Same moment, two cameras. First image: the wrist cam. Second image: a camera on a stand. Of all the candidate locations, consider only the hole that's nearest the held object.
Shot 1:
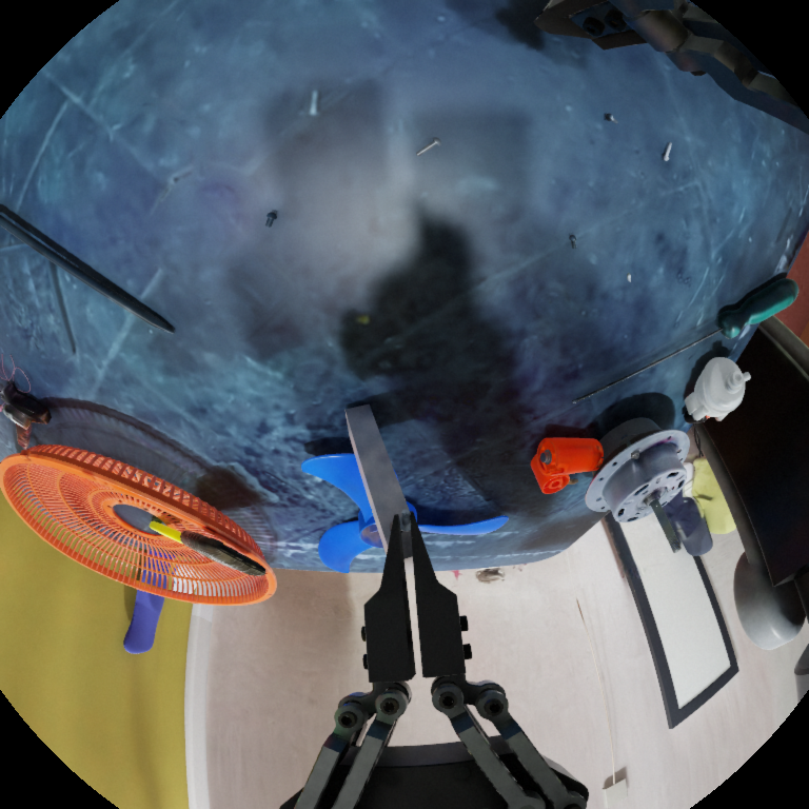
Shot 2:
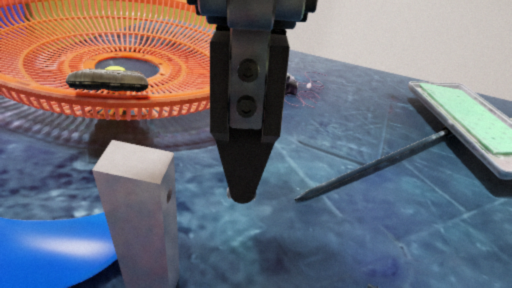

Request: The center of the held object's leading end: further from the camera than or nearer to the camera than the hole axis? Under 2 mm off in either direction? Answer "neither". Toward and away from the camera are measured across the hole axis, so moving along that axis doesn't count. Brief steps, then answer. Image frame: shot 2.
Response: Shot 2: leading end at (227, 189), hole at (169, 194)
Shot 1: leading end at (405, 526), hole at (397, 526)
Let g be the gap along the axis, d the offset away from shot 2's camera, and s the offset downward in shot 2
s ≈ -6.2 mm
In shot 2 it looks 19.4 mm out along the axis: 0.97 g + 0.23 d = 19.4
In shot 1 it looks 3.3 mm across the axis (right is positive): -0.8 d + 0.6 s = 3.3
Solving: g = 22.1 mm, d = -8.8 mm
Final answer: Nearer
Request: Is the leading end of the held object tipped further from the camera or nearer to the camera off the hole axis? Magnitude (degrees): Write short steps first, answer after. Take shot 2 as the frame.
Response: If it were straight, the held object would be seen about 85° from end-on
It's seen about 86° from end-on
Its rear end leans 86 - 85 = 1° further from the camera, so its leading end points nearer to the camera
Final answer: Nearer, 1 degree
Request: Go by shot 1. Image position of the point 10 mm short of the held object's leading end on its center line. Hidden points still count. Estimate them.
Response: (406, 513)
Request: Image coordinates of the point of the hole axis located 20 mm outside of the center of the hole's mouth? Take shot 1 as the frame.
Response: (396, 505)
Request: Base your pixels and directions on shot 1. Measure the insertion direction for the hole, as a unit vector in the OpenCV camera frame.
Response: [-0.01, 0.72, 0.69]
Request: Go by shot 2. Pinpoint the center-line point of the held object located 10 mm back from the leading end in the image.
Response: (253, 195)
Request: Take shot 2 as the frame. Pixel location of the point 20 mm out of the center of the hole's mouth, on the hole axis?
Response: (220, 205)
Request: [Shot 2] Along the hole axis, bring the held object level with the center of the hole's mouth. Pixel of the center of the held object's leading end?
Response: (168, 177)
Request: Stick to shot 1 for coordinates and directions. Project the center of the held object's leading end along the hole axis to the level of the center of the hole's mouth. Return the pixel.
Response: (405, 547)
